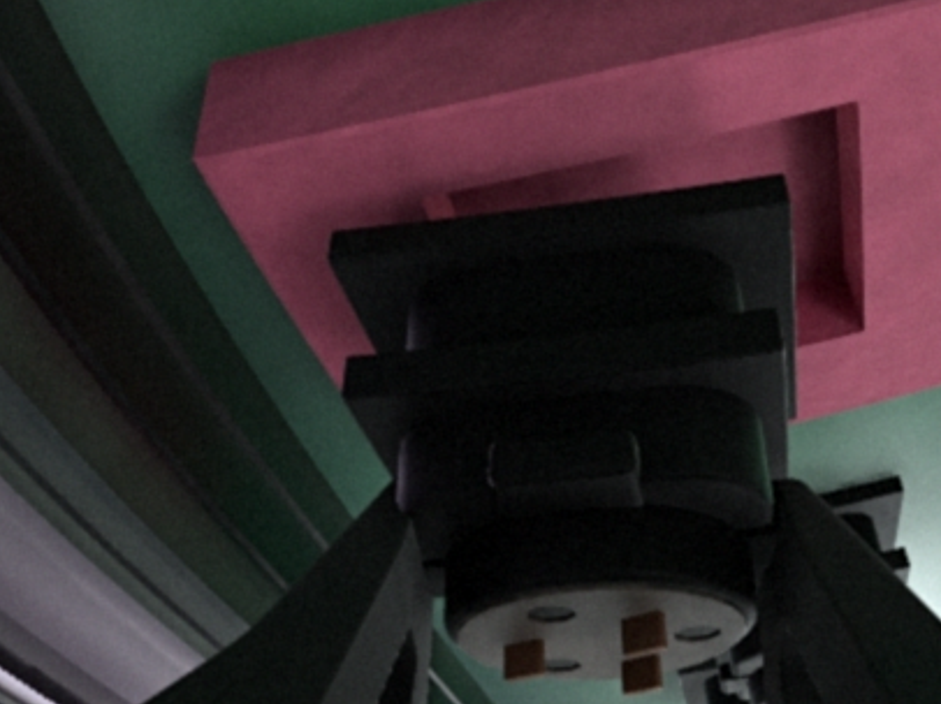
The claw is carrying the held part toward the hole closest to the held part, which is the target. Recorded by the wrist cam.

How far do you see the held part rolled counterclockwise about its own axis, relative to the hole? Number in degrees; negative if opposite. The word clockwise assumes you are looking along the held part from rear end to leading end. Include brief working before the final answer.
Across its leading end, its midline runs from [387, 345] to [790, 296]
Matched to the hole, that would run from [390, 349] to [790, 292]
So it's rolled about 2° clockwise
Answer: -2
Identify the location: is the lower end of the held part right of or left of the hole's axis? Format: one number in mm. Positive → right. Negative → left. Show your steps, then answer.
Leading end at [585, 324], hole at [669, 275]
Gap along the axis ≈ 8.0 mm
Pushed straight in, it lands at [577, 267]
Its miss has a component of 88.6 px left
Scale that way ≈ 8.86 px/mm
Offset = 88.6 / 8.86 = 10.0 mm
Answer: -10.0
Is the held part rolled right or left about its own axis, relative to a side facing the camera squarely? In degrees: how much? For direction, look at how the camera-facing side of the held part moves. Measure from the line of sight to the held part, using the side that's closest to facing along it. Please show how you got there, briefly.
Across its leading end, its midline runs from [387, 345] to [790, 296]
Square to the camera, that would run from [382, 331] to [789, 311]
So it's rolled about 7° left
Answer: left, 7°
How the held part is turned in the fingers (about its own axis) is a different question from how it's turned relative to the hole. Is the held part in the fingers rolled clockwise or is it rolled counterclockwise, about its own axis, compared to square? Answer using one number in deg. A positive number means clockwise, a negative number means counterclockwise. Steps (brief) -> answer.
Across its leading end, its midline runs from [387, 345] to [790, 296]
Square in the fingers, that would run from [381, 326] to [788, 316]
So it's rolled about 9° counterclockwise
Answer: -9
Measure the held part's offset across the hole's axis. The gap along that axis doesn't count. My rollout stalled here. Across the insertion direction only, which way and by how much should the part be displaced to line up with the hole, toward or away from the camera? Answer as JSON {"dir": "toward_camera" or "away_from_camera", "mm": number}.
{"dir": "away_from_camera", "mm": 4.5}
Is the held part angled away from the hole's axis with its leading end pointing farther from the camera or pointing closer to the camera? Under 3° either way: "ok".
ok
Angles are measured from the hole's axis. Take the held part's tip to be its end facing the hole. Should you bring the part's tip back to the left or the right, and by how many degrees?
The left, 4°
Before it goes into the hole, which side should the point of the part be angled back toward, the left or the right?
It should be angled back toward the left.
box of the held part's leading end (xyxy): [329, 170, 793, 435]
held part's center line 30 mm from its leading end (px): [599, 583]
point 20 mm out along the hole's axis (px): [700, 423]
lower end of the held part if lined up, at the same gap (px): [680, 332]
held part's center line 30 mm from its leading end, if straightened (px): [623, 579]
